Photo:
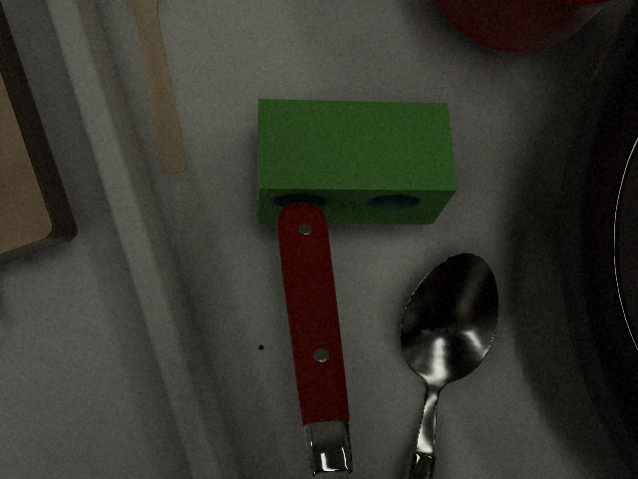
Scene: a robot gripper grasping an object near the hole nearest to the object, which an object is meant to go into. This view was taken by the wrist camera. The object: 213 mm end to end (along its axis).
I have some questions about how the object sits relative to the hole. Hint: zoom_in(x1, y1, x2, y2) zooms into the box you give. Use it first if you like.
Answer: zoom_in(190, 140, 420, 370)
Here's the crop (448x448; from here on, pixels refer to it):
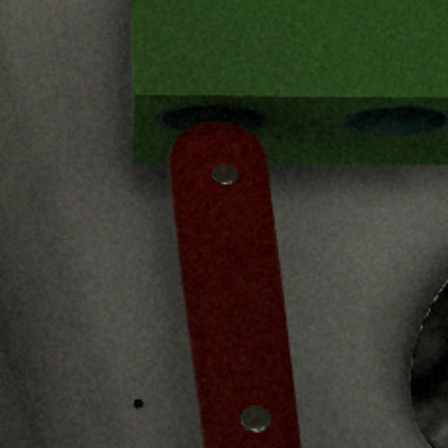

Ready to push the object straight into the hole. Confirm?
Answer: No. Swing the object's tail end 4° to the left and 19° further from the camera, pivoting on its leading end. Shift the object 3.9 mm further from the camera. Then guide it straight in.

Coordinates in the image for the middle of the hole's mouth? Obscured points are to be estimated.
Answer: (212, 119)

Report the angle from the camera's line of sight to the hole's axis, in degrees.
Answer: 66°

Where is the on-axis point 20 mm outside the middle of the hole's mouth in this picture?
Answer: (215, 214)

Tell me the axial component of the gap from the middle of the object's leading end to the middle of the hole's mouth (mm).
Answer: 3.3 mm

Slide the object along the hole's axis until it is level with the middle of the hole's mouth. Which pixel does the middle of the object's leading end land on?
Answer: (212, 111)
